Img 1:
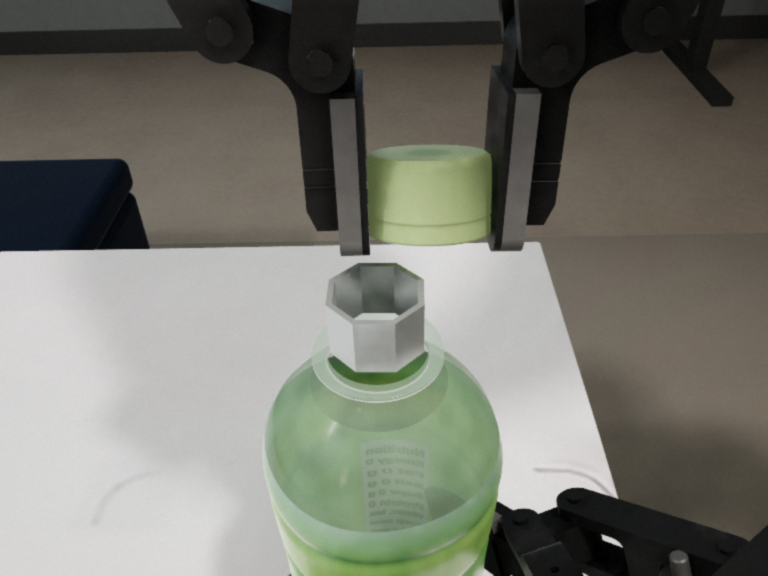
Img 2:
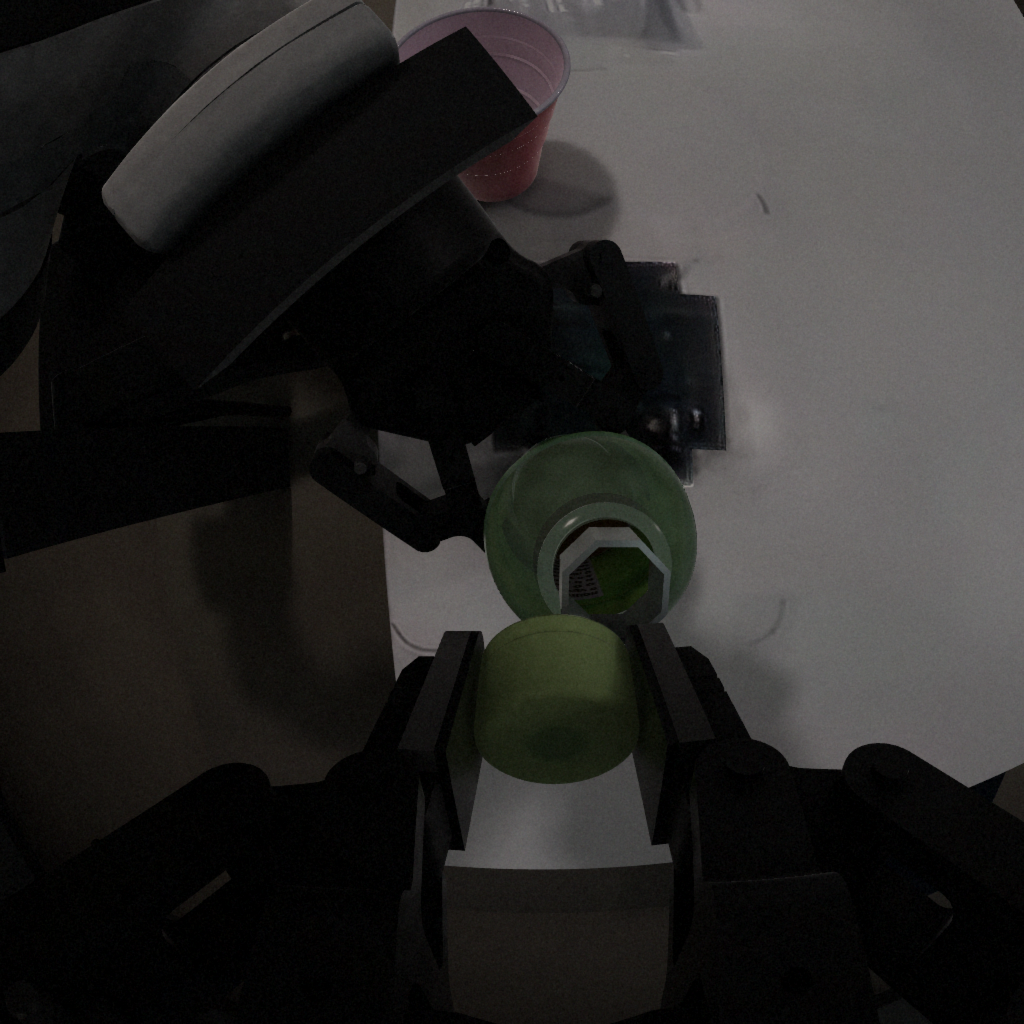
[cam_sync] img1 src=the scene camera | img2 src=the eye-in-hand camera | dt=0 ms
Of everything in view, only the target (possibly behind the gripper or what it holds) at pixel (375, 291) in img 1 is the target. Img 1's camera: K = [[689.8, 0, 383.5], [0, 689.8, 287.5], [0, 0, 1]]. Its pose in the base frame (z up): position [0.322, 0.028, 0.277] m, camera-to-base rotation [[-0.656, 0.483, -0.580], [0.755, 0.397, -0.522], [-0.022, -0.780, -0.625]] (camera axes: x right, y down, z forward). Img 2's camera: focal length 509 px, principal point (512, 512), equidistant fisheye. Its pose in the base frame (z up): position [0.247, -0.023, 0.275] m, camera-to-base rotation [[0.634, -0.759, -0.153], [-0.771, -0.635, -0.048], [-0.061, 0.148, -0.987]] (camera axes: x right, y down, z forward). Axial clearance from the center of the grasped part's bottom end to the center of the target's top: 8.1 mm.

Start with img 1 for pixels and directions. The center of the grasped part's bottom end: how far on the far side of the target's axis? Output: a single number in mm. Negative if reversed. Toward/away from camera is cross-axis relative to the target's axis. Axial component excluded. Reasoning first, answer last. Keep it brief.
Img 1: leading end at (428, 229), target at (375, 291)
Img 2: leading end at (555, 670), target at (616, 593)
Let g be the gap along the axis, d the offset away from img 1's camera, and s the offset to the right in img 1
s ≈ 12.4 mm
In img 1 it looks 14.2 mm out along the axis: 0.78 g + 0.63 d - 0.03 s = 14.2
In img 2 it looks 9.0 mm out along the axis: 0.33 g + 0.85 d - 0.4 s = 9.0
Solving: g = 7.9 mm, d = 13.4 mm
Answer: 13.4

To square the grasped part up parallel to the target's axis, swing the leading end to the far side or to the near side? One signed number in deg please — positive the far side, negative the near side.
19
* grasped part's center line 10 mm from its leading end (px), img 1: (428, 187)
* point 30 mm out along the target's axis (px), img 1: (371, 176)
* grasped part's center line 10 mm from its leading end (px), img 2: (556, 709)
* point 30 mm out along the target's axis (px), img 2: (643, 655)
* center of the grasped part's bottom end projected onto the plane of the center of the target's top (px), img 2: (554, 653)
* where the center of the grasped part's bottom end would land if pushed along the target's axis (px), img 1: (428, 257)
